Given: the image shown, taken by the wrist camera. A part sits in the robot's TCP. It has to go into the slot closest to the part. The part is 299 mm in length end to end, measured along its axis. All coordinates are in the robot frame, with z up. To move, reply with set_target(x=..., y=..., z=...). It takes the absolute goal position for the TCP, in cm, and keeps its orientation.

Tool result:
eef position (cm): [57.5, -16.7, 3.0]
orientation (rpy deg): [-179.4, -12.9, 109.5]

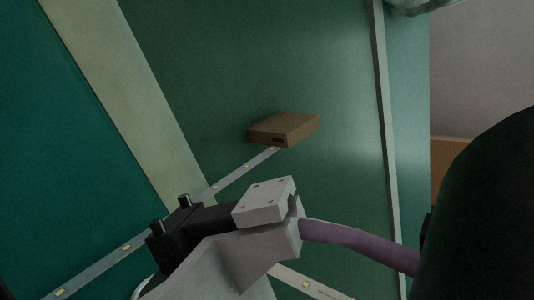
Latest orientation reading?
[-179.4, -12.9, 109.5]

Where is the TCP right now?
[57.5, -16.7, 3.0]
